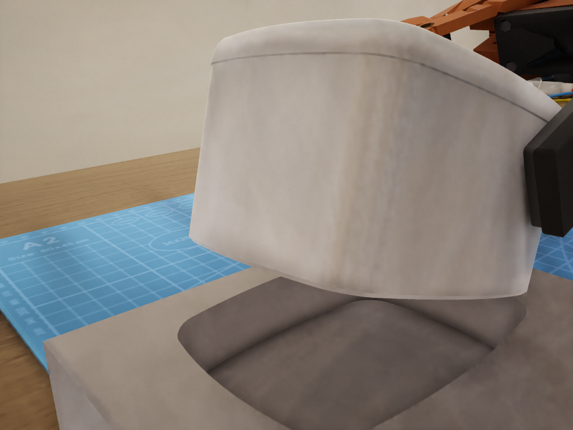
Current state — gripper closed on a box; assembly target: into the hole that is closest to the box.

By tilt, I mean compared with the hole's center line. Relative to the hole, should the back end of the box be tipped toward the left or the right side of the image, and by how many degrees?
Toward the left side, 9 degrees
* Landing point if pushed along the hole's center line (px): (361, 315)
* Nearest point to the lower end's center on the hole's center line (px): (357, 268)
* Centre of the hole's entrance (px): (356, 317)
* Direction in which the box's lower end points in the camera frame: [-0.18, 0.98, 0.06]
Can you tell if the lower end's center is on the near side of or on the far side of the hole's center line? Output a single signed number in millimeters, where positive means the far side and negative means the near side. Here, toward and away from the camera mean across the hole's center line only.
1
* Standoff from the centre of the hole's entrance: 14 mm
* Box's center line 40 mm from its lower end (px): (393, 104)
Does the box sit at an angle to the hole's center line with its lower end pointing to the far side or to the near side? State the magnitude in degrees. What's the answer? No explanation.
Near side, 17°
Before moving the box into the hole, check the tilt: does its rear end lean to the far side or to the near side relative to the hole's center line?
Far side
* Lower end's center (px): (363, 267)
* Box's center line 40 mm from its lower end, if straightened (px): (367, 101)
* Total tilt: 19°
